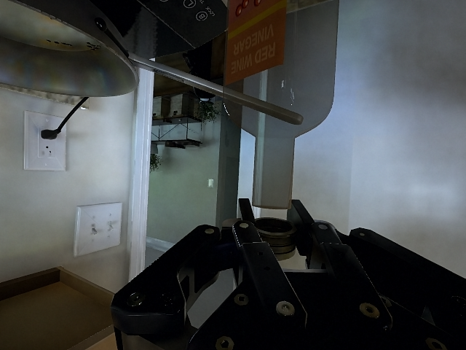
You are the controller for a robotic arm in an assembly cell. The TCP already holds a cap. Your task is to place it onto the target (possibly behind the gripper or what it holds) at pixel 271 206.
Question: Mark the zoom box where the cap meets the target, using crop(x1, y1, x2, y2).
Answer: crop(220, 180, 320, 280)
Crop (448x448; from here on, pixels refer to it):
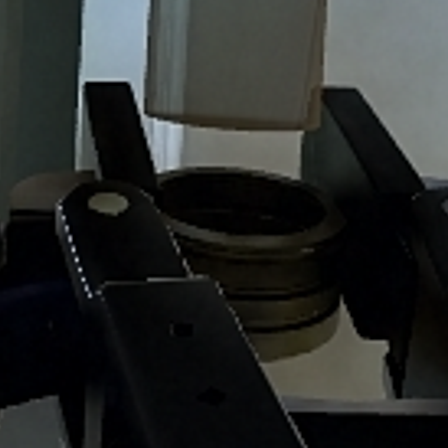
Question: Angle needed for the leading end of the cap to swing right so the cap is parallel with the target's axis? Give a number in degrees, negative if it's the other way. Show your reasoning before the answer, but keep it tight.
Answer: Leading end at (237, 201)
10 mm back along its center line: (233, 267)
If it were straight, that would be at (233, 270)
The difference has a component of 1.0 px left
At about 7.01 px/mm, that's 1.0 / 7.01 = 0.1 mm
Its back end leans asin(0.1 / 10) = 1° that way, so its leading end points right
So: -1
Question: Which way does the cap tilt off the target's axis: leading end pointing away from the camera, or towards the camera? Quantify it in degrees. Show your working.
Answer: Leading end at (237, 201)
10 mm back along its center line: (233, 267)
If it were straight, that would be at (233, 270)
The difference has a component of 2.8 px away from the camera
At about 1.87 px/mm, that's 2.8 / 1.87 = 1.5 mm
Its back end leans asin(1.5 / 10) = 9° that way, so its leading end points towards the camera
So: towards, 9°
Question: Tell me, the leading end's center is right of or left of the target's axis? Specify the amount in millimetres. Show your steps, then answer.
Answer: Leading end at (237, 201), target at (230, 117)
Gap along the axis ≈ 12.2 mm
Pushed straight on, it lands at (242, 117)
Its miss has a component of 11.5 px right
Scale that way ≈ 7.07 px/mm
Offset = 11.5 / 7.07 = 1.6 mm
So: right, 1.6 mm
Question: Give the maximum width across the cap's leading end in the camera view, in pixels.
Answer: 218 px
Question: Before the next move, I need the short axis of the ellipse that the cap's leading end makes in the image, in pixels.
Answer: 77 px
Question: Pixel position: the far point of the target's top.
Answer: (231, 107)
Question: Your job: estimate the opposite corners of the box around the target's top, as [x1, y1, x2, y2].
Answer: [143, 105, 320, 131]
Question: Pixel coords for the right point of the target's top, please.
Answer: (321, 124)
